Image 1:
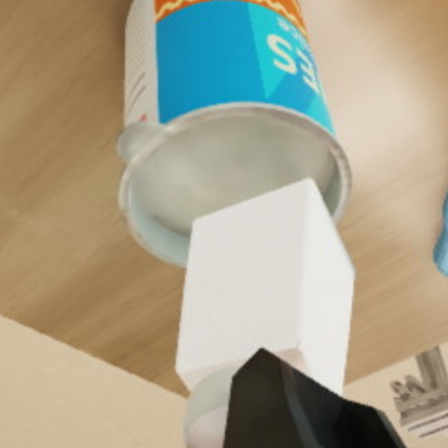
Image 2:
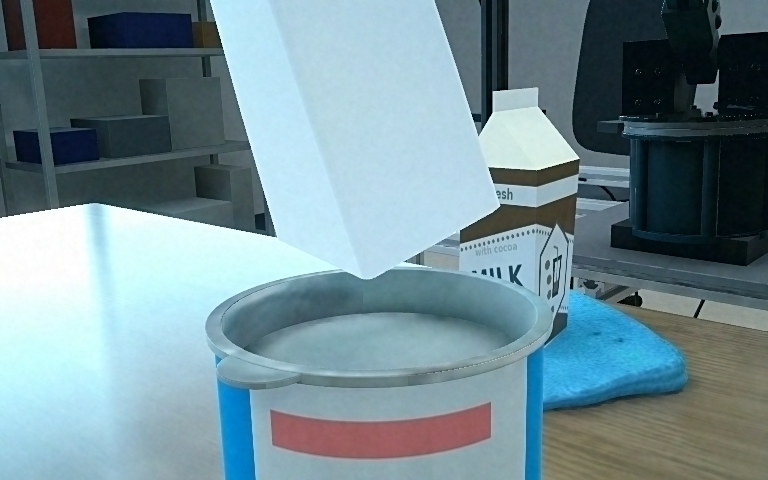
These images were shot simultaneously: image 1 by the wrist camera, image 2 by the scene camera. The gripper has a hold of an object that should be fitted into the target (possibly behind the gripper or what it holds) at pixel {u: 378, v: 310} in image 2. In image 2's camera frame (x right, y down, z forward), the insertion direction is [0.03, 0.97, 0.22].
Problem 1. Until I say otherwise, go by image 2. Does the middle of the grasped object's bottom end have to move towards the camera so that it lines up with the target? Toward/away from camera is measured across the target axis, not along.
yes
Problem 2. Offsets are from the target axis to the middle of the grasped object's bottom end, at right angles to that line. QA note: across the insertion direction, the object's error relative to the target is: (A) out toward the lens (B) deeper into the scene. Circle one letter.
B
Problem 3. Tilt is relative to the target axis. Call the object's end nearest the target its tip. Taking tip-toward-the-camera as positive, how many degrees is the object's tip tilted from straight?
-12.9 degrees
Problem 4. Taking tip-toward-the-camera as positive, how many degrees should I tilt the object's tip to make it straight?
12.9 degrees
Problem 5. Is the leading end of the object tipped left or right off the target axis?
right
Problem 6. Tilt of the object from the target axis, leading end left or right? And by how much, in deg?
right, 13.8 degrees
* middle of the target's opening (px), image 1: [236, 201]
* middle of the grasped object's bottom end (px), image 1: [272, 245]
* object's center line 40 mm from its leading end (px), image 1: [263, 342]
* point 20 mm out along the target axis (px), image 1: [243, 254]
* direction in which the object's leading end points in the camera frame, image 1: [0.10, -0.60, 0.80]
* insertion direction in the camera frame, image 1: [-0.09, -0.79, 0.61]
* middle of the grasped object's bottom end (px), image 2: [382, 225]
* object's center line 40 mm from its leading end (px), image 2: [323, 31]
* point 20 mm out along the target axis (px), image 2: [375, 210]
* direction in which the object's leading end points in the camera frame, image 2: [0.27, 0.87, 0.43]
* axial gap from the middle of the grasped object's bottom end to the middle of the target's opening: 15 mm
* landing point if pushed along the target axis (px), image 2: [385, 296]
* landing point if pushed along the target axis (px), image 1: [265, 205]
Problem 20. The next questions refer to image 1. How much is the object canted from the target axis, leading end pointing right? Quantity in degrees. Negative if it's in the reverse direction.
+8.5
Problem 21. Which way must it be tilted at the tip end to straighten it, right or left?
left
